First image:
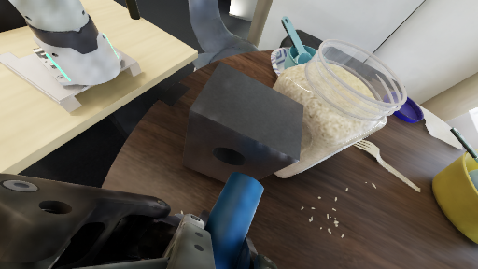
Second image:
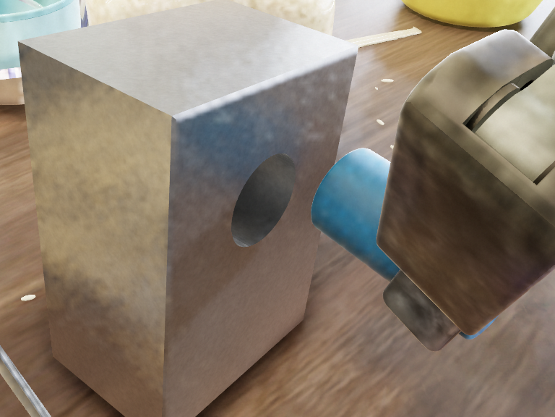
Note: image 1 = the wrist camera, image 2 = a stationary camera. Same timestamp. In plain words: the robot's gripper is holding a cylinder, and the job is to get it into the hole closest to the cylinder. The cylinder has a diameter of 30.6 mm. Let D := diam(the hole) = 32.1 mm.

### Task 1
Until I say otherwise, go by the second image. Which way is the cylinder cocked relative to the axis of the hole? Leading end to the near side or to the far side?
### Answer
far side

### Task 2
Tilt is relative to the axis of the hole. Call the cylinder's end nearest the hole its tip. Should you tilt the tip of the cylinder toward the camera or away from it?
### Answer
toward

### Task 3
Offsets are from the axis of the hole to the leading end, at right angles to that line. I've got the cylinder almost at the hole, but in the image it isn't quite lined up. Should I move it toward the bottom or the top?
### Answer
bottom

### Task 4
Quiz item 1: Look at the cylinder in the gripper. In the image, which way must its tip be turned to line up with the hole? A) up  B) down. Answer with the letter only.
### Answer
B

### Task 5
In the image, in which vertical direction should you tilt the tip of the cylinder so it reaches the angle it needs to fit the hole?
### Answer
Down

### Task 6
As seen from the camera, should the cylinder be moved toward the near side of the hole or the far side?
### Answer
near
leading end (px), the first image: (247, 181)
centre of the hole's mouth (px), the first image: (229, 157)
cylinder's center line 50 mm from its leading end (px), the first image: (217, 245)
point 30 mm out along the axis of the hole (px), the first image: (217, 189)
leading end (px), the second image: (342, 188)
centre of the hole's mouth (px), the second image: (264, 201)
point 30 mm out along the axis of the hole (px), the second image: (345, 243)
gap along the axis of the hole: 15.1 mm
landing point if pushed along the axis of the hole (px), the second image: (304, 170)
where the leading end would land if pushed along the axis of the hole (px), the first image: (251, 165)

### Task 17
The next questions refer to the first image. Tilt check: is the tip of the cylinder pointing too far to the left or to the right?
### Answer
right

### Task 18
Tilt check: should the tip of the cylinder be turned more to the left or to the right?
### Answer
left

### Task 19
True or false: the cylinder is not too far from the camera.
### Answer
False

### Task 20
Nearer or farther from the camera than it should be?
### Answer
farther
